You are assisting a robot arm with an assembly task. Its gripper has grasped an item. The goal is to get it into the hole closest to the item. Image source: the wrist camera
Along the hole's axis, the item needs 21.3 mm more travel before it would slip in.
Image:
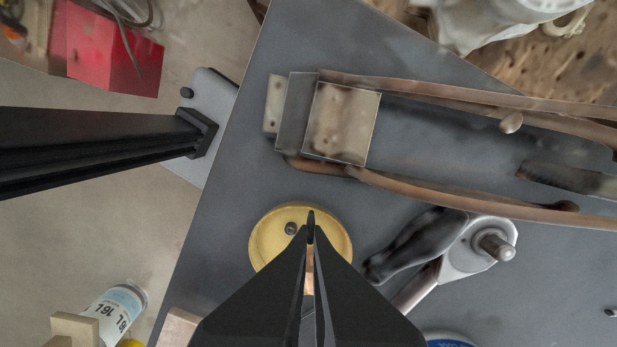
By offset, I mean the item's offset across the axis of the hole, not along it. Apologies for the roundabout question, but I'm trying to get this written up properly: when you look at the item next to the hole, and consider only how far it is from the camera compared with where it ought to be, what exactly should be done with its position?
Move it farther from the camera

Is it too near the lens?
Yes

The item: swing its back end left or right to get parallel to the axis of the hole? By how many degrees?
left, 8°

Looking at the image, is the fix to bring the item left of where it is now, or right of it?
The fix is to bring it left.

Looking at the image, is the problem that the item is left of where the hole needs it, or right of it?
It's right of it.
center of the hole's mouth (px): (311, 260)
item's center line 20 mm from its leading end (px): (310, 216)
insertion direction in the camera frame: [0.12, 0.87, 0.48]
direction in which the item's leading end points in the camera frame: [-0.02, 0.89, 0.46]
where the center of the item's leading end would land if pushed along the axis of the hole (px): (313, 264)
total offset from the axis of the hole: 3 mm
